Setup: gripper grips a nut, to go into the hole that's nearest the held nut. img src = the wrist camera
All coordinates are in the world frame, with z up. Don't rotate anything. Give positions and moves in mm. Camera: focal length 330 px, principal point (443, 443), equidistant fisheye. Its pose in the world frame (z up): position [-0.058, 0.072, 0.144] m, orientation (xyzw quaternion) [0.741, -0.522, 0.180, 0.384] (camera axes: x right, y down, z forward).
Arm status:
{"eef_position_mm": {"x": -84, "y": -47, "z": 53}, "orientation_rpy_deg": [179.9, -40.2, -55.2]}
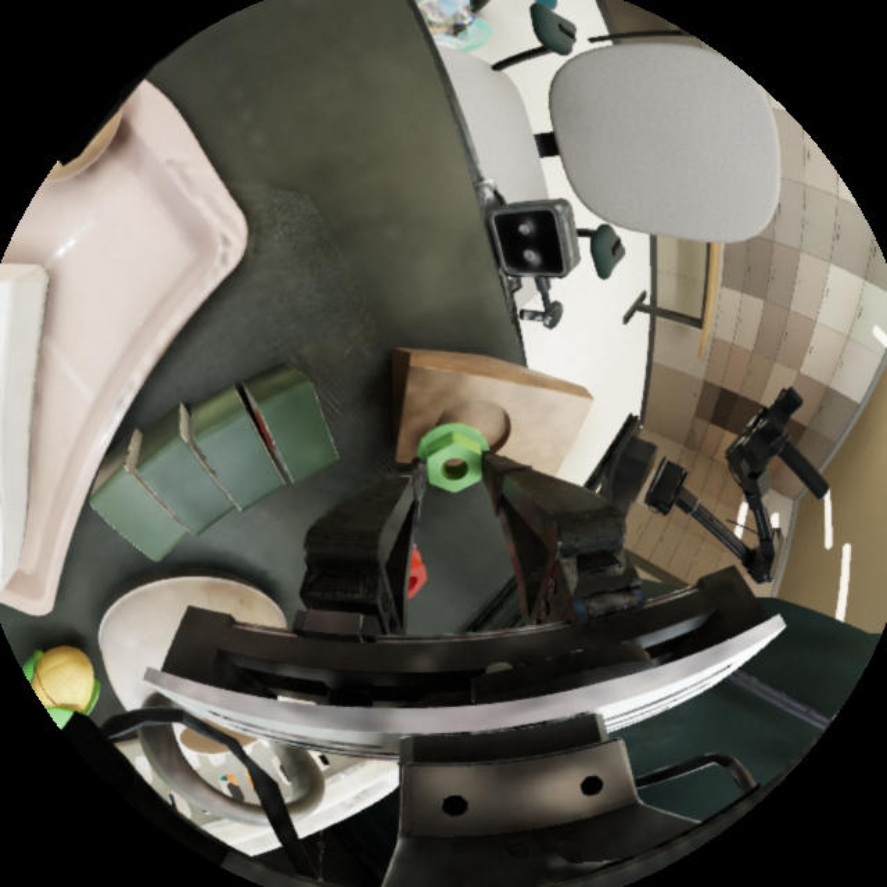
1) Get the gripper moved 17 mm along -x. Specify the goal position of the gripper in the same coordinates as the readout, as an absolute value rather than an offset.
{"x": -101, "y": -47, "z": 53}
